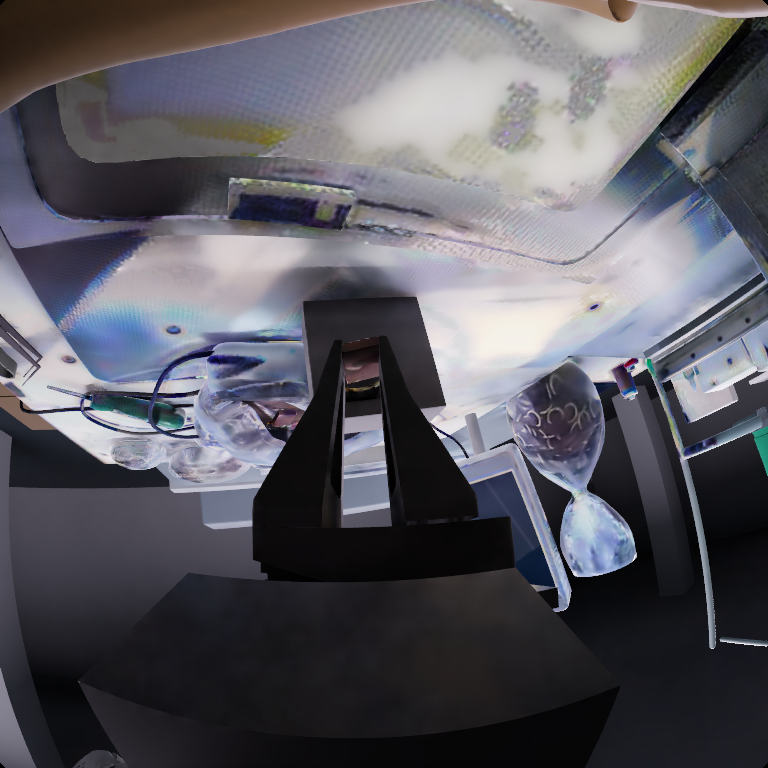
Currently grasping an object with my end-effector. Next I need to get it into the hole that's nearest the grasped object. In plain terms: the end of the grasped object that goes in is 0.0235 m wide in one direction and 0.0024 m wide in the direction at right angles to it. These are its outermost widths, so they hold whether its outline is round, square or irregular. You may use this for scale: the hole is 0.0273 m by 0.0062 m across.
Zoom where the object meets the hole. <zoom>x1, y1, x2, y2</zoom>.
<zoom>300, 320, 430, 450</zoom>
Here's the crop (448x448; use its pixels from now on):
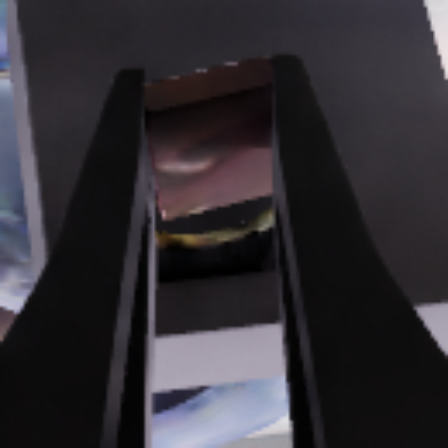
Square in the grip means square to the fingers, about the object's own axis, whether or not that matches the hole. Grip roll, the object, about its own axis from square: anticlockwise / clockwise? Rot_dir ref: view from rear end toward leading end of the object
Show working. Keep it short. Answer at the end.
Across its leading end, its midline runs from (184, 250) to (258, 232)
Square in the fingers, that would run from (183, 242) to (259, 240)
So it's rolled about 13° anticlockwise
Final answer: Anticlockwise
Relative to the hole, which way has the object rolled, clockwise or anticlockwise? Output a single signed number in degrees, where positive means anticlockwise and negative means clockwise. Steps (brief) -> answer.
Across its leading end, its midline runs from (184, 250) to (258, 232)
Matched to the hole, that would run from (183, 247) to (259, 234)
So it's rolled about 4° anticlockwise
Final answer: 4
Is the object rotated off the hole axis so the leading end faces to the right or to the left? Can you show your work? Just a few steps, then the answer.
Leading end at (221, 241)
30 mm back along its center line: (213, 149)
If it were straight, that would be at (260, 149)
The difference has a component of 43.1 px to the left
At about 8.03 px/mm, that's 43.1 / 8.03 = 5.4 mm
Its rear end leans asin(5.4 / 30) = 10° that way, so its leading end points to the right
Final answer: Right
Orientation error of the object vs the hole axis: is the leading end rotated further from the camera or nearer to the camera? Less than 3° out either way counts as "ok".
Further
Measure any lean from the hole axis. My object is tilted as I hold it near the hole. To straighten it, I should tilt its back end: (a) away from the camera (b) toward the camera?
a
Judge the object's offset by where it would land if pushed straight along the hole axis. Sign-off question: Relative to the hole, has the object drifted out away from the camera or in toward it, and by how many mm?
Out away from the camera, 4.1 mm
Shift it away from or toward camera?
Toward
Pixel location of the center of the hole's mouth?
(191, 259)
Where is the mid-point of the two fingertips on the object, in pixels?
(209, 89)
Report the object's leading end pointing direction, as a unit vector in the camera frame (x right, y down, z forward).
[-0.02, 0.39, 0.92]
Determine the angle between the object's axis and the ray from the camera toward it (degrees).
22
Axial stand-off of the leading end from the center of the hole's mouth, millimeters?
0.7 mm
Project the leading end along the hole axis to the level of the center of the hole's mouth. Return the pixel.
(220, 243)
